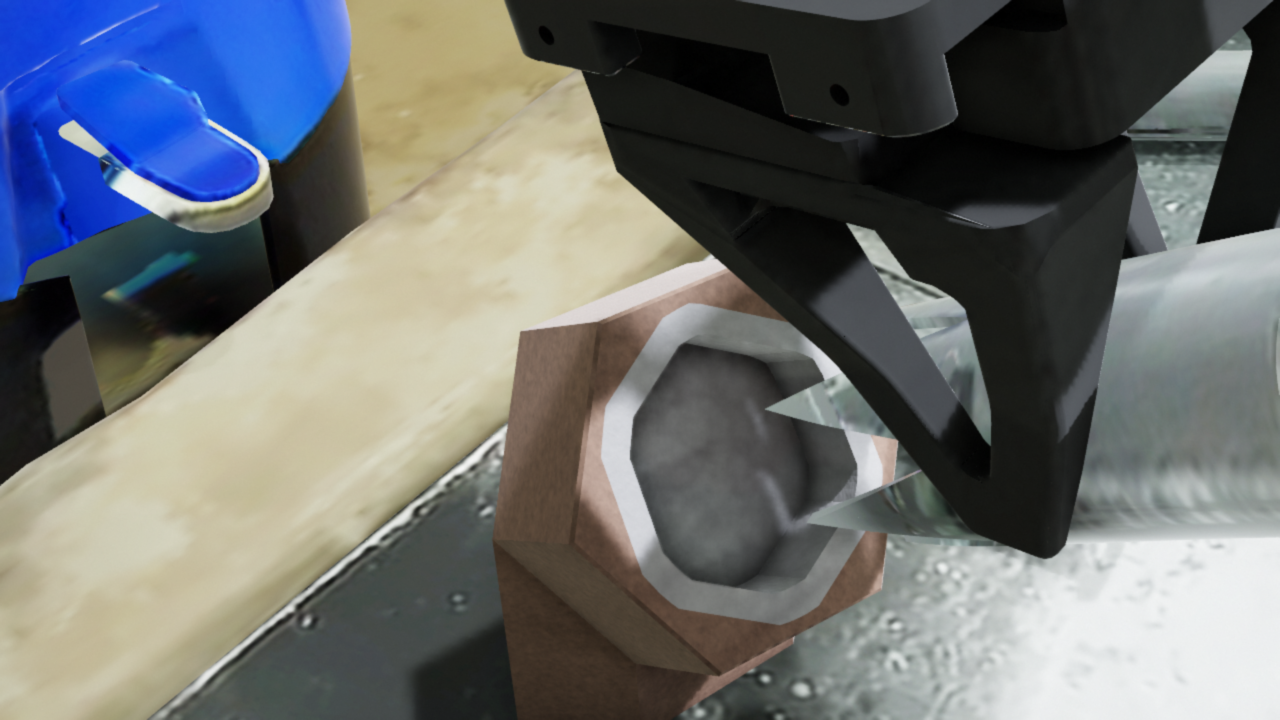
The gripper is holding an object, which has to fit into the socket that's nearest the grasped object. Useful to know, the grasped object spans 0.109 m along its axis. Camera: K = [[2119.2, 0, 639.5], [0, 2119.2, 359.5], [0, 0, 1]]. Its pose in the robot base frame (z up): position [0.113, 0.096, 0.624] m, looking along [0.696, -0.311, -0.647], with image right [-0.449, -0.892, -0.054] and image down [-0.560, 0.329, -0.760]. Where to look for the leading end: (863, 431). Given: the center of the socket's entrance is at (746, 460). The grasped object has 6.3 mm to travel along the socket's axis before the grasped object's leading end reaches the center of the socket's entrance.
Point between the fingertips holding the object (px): (1105, 454)
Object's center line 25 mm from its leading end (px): (959, 418)
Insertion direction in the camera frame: [-0.50, 0.05, 0.86]
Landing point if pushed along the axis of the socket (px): (840, 431)
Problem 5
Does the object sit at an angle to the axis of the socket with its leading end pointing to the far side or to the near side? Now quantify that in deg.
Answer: 1° to the far side
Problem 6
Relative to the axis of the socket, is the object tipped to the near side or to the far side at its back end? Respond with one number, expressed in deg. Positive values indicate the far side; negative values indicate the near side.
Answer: -1
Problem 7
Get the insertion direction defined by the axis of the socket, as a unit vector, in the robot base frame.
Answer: [0.80, 0.20, -0.56]
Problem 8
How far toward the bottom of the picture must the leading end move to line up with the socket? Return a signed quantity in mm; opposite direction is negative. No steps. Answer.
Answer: +4.4
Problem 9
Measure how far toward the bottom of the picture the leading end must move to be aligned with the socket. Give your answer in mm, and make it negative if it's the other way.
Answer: +4.4
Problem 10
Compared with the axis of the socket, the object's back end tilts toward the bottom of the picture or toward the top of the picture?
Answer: Up
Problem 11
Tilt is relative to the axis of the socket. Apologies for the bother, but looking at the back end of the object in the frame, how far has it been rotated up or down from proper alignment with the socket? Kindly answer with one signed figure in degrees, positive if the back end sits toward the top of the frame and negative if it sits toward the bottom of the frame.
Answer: +3°
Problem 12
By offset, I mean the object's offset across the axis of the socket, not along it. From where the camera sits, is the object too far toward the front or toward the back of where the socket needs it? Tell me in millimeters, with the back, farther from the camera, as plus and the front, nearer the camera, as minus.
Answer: +18.4 mm
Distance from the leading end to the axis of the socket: 18.9 mm
